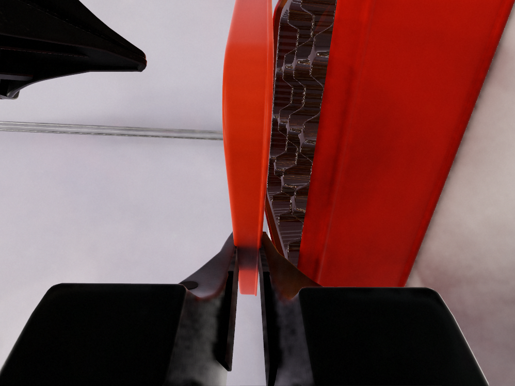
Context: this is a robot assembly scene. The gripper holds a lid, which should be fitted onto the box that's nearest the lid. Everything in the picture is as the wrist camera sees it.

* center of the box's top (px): (279,127)
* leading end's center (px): (262,137)
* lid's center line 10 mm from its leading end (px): (248,136)
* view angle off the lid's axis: 89°
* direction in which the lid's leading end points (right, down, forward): [1.00, 0.03, 0.00]
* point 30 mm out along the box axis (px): (238,125)
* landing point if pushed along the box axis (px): (278,137)
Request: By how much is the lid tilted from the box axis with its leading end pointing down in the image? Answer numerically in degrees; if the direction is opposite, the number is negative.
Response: -1
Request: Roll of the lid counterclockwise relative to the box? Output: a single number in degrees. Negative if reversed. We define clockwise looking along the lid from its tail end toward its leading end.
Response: -30
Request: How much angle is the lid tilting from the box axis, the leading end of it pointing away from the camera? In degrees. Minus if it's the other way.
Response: -5
